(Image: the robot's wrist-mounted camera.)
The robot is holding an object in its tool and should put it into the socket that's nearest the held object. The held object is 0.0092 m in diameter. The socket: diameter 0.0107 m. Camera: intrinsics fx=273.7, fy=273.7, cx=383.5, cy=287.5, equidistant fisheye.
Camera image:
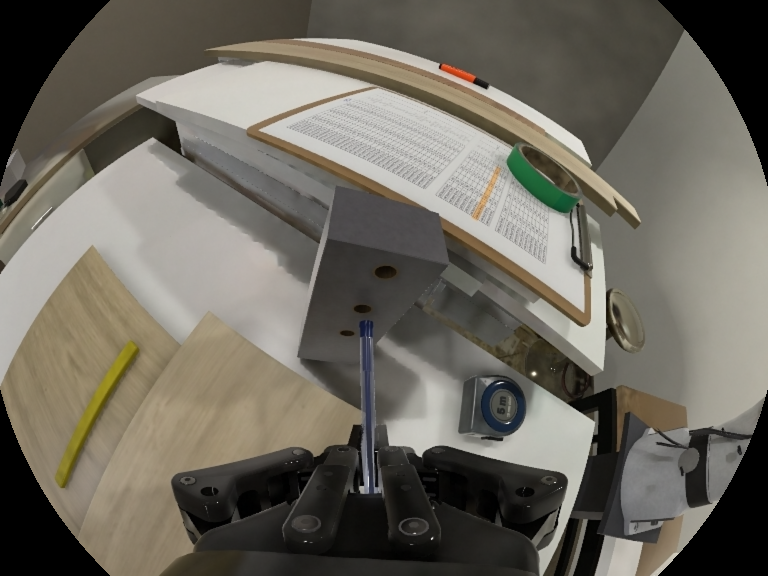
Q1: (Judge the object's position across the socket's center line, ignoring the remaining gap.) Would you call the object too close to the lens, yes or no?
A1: No
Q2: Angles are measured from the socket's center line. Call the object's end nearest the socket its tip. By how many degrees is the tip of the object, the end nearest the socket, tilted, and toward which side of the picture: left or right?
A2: 2° to the left
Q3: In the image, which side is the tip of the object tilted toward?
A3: Left
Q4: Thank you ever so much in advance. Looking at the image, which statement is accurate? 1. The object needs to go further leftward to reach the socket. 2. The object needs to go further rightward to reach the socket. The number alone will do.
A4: 1
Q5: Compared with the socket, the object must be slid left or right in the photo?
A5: Left
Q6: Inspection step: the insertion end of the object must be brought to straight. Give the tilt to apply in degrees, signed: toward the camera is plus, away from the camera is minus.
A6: -4°
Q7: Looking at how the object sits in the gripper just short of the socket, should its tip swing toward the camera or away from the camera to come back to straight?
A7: Its tip should swing 4° away from the camera.
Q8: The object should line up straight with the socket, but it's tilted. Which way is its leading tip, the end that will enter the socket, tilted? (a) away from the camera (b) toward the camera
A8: b
